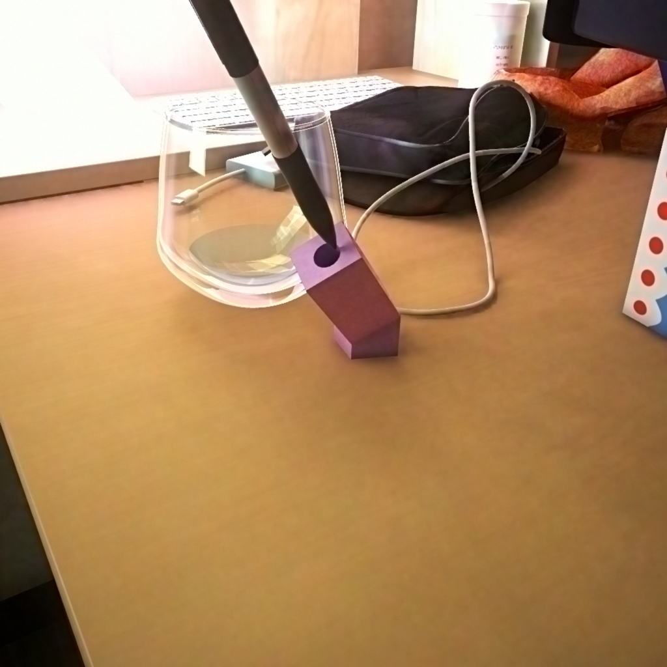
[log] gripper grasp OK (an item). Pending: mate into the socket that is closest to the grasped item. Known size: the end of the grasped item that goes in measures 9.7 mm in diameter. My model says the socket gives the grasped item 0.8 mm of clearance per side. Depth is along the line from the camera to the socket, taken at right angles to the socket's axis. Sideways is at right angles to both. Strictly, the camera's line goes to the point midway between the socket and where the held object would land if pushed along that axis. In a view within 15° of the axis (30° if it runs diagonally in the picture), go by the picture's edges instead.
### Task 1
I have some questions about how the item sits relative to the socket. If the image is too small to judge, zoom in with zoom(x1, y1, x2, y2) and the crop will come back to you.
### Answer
zoom(290, 180, 390, 280)
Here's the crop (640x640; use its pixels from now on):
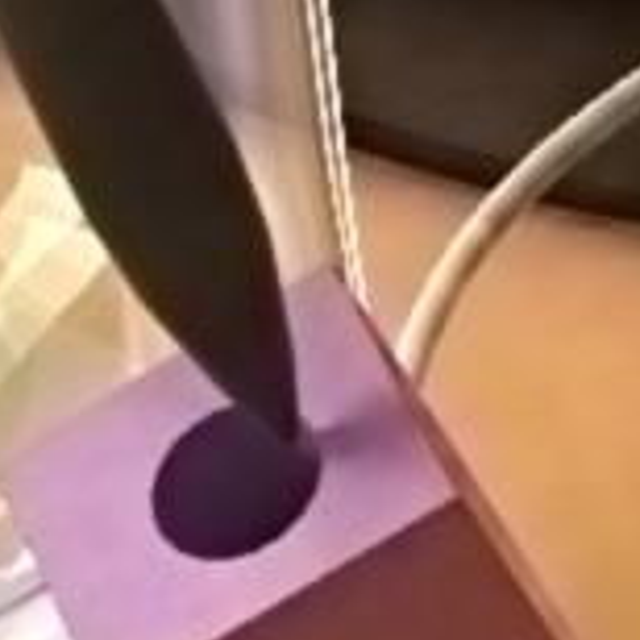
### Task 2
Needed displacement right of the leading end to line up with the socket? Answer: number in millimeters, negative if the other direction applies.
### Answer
-4.3
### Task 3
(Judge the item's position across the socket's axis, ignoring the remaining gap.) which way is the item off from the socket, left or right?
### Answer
right
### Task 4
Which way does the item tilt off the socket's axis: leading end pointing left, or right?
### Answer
left
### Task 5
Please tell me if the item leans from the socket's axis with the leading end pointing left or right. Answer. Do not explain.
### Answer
left
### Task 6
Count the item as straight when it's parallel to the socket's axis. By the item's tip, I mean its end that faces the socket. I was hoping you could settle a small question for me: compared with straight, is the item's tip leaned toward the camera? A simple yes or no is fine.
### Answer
Yes
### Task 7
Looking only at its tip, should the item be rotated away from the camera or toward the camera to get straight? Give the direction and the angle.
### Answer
Away from the camera, 6°
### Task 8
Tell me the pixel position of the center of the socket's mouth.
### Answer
(236,480)
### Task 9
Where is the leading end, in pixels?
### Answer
(289,434)
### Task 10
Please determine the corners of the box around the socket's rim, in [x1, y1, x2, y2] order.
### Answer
[151, 401, 322, 560]
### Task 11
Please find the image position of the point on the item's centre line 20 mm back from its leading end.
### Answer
(175,208)
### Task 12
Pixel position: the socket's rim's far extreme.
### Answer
(195,422)
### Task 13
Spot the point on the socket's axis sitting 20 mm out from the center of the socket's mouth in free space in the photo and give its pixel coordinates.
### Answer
(102,298)
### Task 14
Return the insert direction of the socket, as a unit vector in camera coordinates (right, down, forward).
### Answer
[0.38, 0.43, 0.82]
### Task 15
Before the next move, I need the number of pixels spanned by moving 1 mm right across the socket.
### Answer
16.2
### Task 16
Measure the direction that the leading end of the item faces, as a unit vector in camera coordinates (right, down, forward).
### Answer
[0.33, 0.55, 0.77]
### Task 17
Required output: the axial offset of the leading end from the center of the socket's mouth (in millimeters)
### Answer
1.7 mm
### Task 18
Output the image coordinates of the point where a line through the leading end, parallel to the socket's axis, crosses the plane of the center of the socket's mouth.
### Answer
(299,449)
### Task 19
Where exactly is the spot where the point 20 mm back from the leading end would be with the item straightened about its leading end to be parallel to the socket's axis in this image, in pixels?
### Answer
(158,248)
